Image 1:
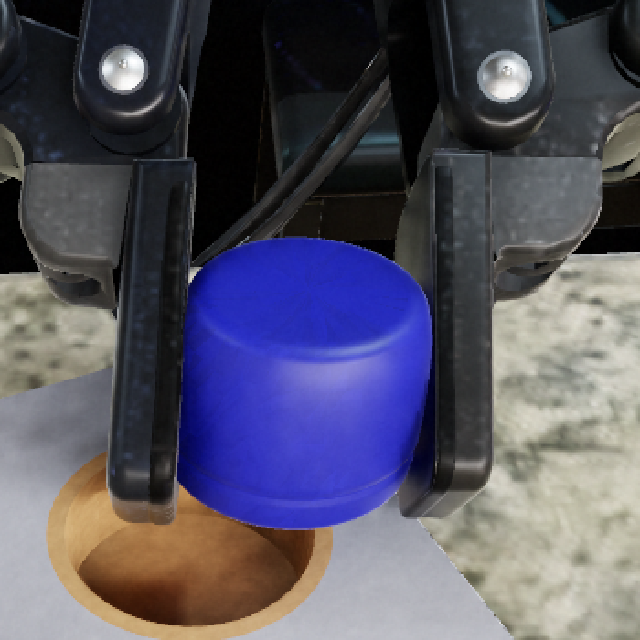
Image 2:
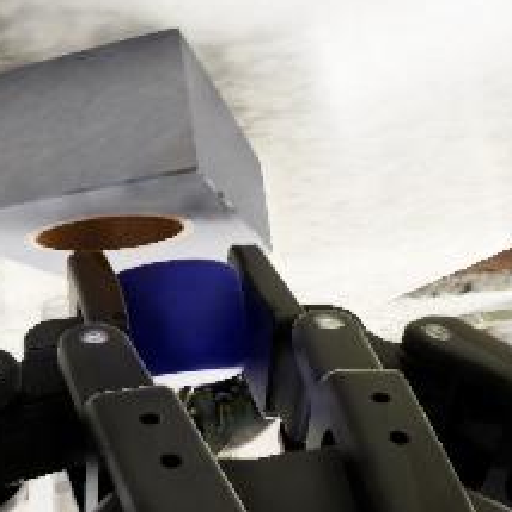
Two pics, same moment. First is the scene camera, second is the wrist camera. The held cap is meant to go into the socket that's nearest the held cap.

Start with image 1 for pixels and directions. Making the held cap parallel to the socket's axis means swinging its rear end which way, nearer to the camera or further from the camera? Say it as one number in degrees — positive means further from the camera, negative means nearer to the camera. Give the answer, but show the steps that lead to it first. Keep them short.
If it were straight, the held cap would be seen about 47° from end-on
It's seen about 52° from end-on
Its rear end leans 52 - 47 = 5° further from the camera, so its leading end points nearer to the camera
Final answer: -5
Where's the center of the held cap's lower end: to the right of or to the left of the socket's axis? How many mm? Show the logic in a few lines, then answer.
Leading end at (285, 457), socket at (189, 529)
Gap along the axis ≈ 10.4 mm
Pushed straight in, it lands at (277, 516)
Its miss has a component of 87.0 px to the right
Scale that way ≈ 7.59 px/mm
Offset = 87.0 / 7.59 = 11.5 mm
Final answer: 11.5 mm right
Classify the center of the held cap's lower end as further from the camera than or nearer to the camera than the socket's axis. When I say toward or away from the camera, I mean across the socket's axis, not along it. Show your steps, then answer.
Image 1: leading end at (285, 457), socket at (189, 529)
Image 2: leading end at (168, 275), socket at (109, 235)
Let g be the gap along the axis, d the offset away from image 1's camera, and s the offset to the right in image 1
s ≈ 11.5 mm
In image 1 it looks 9.4 mm out along the axis: 0.69 g + 0.72 d - 0.04 s = 9.4
In image 2 it looks 9.9 mm out along the axis: 0.97 g - 0.22 d + 0.04 s = 9.9
Solving: g = 10.5 mm, d = 3.6 mm
Final answer: further
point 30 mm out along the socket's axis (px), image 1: (197, 341)
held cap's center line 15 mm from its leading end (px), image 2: (175, 344)
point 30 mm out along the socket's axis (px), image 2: (120, 371)
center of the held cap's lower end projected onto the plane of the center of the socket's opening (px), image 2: (164, 229)
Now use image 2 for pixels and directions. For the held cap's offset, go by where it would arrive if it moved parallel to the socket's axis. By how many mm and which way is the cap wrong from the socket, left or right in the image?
12.0 mm right
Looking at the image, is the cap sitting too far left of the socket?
No
